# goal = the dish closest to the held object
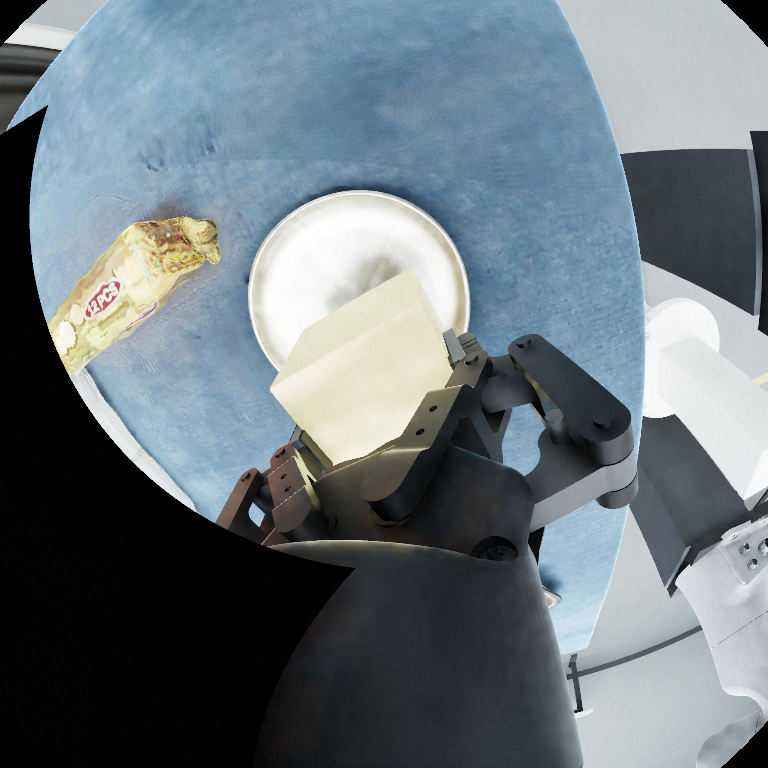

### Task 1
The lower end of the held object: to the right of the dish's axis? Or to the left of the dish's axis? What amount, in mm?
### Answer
Right, 24.0 mm
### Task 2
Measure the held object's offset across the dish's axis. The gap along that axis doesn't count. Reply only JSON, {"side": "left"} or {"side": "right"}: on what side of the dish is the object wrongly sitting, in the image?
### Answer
{"side": "right"}
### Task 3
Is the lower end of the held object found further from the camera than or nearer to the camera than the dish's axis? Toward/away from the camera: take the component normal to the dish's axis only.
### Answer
Further
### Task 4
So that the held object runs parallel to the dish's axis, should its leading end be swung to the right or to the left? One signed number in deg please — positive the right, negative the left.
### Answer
4
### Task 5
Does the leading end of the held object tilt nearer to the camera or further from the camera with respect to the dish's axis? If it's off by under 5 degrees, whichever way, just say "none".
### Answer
none
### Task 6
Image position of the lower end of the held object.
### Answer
[386, 348]
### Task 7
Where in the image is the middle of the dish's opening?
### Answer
[355, 310]
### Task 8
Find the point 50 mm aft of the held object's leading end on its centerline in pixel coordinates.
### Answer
[386, 392]
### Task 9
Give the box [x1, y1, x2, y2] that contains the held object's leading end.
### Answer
[302, 266, 466, 416]
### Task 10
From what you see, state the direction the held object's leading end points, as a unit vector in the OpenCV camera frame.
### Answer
[0.01, -0.49, 0.87]
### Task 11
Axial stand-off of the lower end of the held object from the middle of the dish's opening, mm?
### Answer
5.9 mm
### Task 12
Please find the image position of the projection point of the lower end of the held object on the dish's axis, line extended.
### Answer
[353, 313]
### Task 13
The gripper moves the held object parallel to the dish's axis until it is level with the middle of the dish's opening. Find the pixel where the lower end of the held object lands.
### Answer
[387, 344]
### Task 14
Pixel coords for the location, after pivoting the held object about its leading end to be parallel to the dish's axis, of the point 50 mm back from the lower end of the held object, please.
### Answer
[377, 394]
